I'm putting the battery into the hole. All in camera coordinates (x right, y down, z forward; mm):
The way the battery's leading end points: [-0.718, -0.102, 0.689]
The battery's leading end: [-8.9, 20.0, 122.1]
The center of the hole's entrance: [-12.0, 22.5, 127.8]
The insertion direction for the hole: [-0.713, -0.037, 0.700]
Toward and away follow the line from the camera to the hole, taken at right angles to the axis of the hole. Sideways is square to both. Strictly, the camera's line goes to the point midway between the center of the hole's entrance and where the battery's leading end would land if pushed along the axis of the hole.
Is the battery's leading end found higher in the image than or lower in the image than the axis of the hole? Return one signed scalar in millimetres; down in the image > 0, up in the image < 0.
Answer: -2.1
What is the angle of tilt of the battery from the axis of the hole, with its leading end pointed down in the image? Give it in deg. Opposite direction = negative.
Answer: -3
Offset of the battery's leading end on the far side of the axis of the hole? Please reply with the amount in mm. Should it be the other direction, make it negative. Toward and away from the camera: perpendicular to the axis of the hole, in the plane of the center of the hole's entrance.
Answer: -2.7
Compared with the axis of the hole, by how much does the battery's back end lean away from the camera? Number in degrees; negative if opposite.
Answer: 2
